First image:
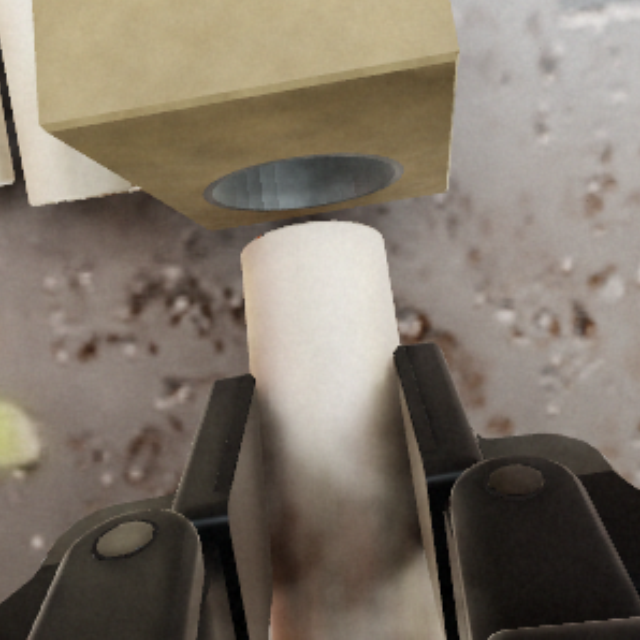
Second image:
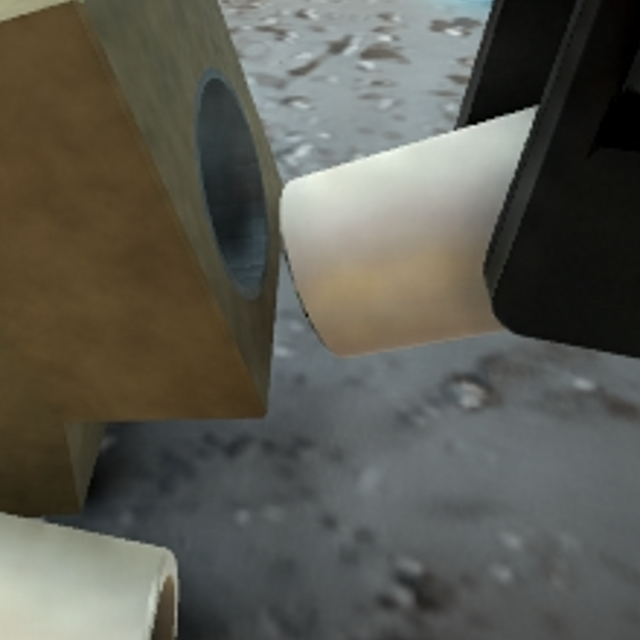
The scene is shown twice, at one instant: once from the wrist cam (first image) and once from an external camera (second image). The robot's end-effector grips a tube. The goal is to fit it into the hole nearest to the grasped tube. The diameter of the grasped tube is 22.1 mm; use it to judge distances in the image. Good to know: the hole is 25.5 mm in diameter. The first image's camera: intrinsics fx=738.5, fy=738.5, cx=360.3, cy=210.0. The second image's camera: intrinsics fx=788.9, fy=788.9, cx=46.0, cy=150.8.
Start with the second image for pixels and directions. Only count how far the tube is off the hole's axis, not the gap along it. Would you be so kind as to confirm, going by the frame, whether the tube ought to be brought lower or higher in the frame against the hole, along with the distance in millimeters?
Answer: Higher, 11.5 mm

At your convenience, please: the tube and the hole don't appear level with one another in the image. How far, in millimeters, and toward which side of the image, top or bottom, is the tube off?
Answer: Toward the bottom, 11.5 mm

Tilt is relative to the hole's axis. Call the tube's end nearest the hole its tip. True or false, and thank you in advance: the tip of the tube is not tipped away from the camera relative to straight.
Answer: False

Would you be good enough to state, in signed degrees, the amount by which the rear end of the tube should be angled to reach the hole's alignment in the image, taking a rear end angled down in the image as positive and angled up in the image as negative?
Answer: +7°

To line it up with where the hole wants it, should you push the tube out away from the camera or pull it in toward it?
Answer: Pull in

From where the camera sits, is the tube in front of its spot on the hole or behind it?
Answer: behind

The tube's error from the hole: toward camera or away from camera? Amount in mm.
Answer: Away from camera, 7.3 mm.
